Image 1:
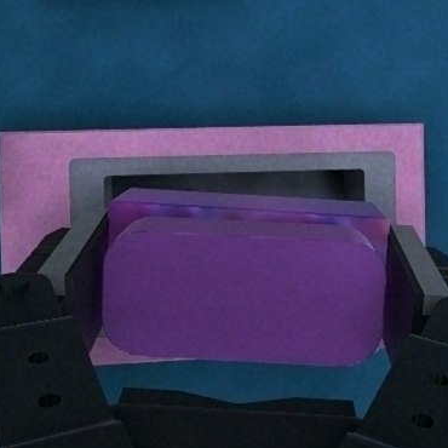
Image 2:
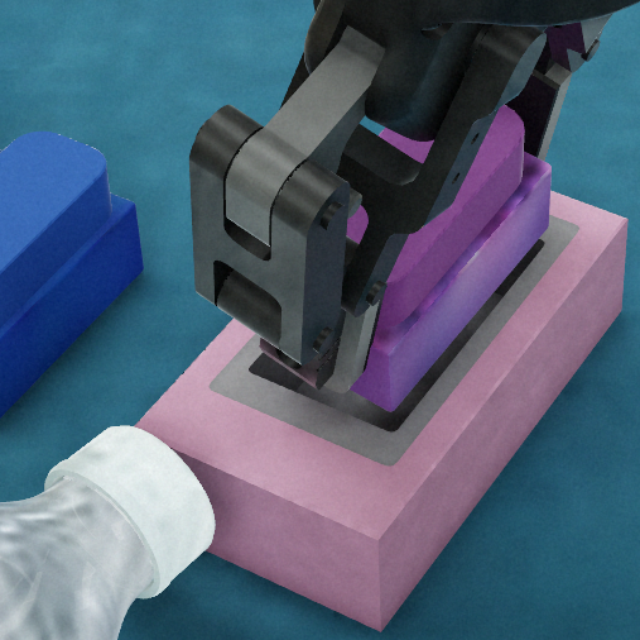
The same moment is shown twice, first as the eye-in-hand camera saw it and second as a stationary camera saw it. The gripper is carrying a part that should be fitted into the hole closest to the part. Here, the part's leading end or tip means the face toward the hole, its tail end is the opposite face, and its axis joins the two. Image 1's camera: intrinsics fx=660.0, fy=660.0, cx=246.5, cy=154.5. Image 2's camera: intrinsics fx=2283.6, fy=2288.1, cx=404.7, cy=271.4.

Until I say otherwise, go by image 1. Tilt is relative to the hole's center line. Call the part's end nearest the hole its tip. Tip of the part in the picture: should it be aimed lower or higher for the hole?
lower
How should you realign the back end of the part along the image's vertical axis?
Tilt it up
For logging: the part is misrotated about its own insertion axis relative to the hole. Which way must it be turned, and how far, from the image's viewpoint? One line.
counterclockwise 4.5 degrees
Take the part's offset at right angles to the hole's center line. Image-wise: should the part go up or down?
Up
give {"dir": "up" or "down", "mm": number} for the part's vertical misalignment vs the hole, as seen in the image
{"dir": "down", "mm": 2.4}
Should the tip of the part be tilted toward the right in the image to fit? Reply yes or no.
no
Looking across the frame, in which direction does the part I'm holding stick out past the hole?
To the right.
